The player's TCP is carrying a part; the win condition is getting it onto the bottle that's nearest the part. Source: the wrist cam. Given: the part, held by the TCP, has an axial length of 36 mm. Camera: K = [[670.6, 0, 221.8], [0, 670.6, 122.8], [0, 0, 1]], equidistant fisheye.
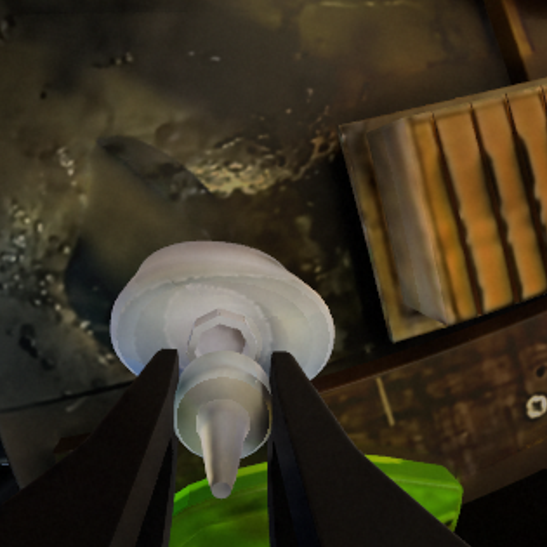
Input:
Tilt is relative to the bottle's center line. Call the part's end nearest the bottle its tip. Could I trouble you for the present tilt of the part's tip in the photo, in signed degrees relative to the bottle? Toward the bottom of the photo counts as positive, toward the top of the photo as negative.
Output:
-3°
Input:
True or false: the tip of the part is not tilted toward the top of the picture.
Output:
False
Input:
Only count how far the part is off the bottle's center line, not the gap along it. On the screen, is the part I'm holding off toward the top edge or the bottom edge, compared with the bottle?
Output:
bottom
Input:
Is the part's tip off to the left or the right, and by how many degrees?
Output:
The right, 2°
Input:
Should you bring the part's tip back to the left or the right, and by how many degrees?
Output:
The left, 2°
